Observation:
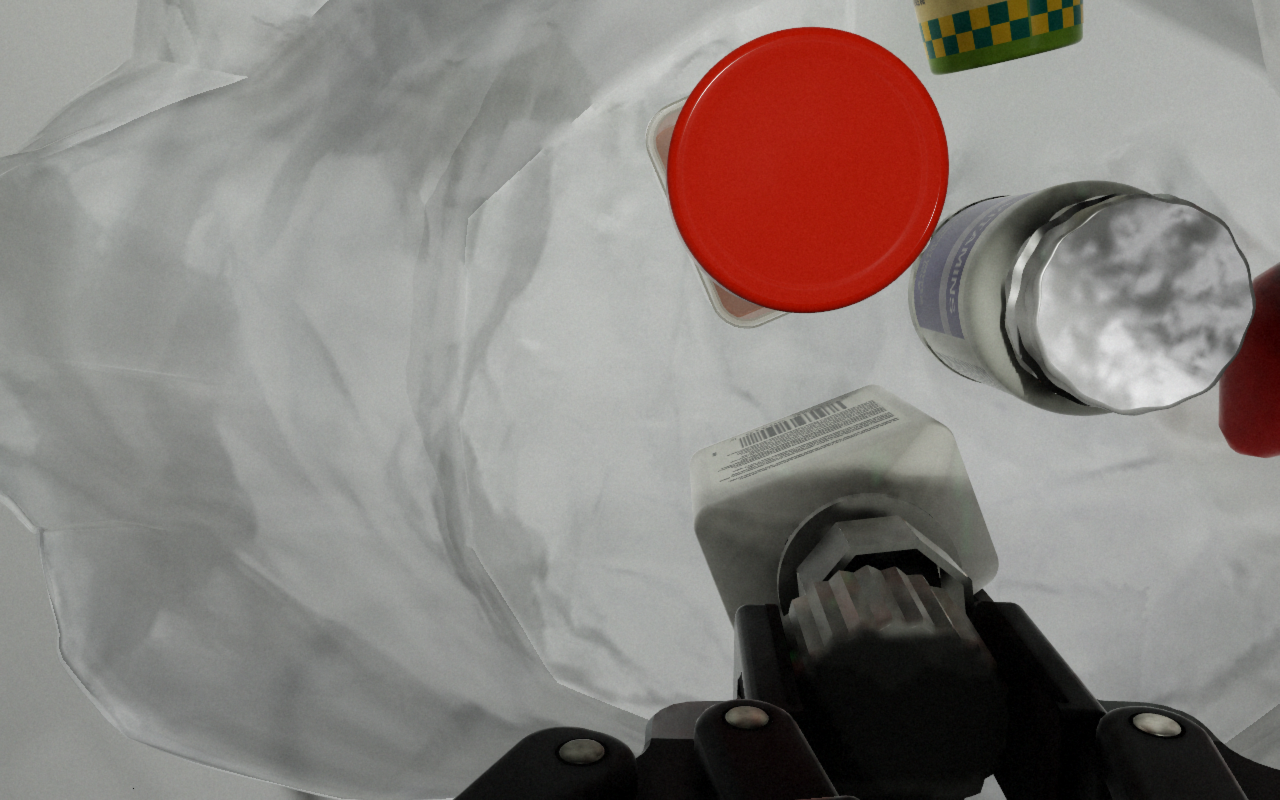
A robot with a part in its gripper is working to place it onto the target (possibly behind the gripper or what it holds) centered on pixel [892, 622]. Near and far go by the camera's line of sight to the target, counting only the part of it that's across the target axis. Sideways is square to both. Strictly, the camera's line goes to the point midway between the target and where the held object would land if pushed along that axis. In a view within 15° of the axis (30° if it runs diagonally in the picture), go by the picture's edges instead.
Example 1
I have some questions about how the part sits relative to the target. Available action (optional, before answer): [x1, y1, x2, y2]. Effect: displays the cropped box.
[640, 350, 1090, 800]
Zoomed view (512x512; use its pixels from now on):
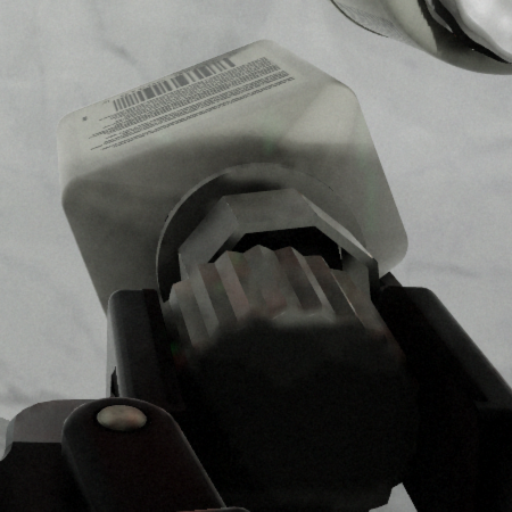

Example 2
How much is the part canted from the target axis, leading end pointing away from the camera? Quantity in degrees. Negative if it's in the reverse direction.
-4

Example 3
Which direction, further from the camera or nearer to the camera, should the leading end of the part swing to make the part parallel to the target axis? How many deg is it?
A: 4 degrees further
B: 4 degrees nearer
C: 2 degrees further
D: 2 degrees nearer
A

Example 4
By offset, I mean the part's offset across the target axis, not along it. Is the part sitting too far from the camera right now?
Yes
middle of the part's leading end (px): (262, 357)
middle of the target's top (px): (287, 310)
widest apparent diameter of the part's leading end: 243 px
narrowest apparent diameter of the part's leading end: 221 px
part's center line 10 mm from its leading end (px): (277, 393)
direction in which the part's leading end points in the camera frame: [0.02, -0.21, 0.98]
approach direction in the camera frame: [0.03, -0.13, 0.99]
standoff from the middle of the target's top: 2.0 mm
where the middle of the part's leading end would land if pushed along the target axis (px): (260, 352)
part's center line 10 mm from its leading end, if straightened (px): (277, 387)
